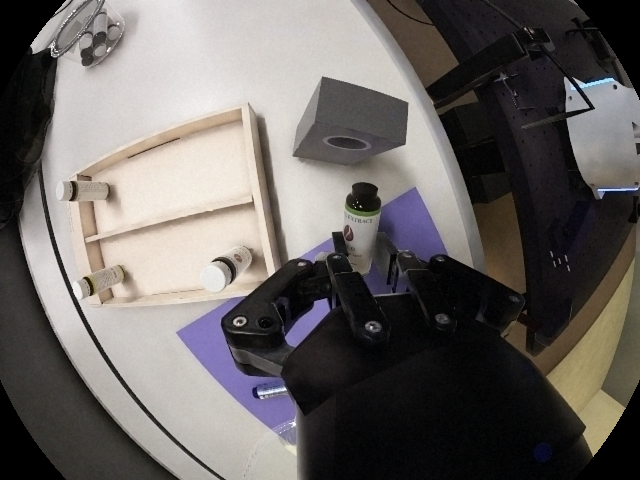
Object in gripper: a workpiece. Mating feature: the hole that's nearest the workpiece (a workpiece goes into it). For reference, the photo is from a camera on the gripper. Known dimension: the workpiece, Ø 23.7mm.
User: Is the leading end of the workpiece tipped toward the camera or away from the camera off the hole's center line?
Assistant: Toward

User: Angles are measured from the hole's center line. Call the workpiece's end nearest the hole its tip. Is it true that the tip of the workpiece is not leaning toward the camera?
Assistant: No

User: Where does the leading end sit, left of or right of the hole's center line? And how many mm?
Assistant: Right, 15.0 mm

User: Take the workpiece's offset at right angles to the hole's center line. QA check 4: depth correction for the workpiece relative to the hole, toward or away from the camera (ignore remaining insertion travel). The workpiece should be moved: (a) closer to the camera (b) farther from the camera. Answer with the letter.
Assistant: b

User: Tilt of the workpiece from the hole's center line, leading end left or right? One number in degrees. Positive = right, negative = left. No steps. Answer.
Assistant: -3

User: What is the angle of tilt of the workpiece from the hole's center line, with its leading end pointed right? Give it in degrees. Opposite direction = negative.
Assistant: -3
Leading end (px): (365, 187)
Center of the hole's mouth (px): (346, 143)
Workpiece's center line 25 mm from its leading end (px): (361, 221)
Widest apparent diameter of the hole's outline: 40 px
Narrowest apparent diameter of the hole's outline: 10 px
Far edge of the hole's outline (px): (347, 148)
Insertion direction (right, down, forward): [0.14, -0.98, -0.14]
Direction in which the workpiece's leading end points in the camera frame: [0.00, -0.78, -0.62]

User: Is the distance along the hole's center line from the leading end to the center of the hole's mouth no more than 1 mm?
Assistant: No
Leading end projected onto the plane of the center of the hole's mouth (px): (370, 142)
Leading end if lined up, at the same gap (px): (341, 185)
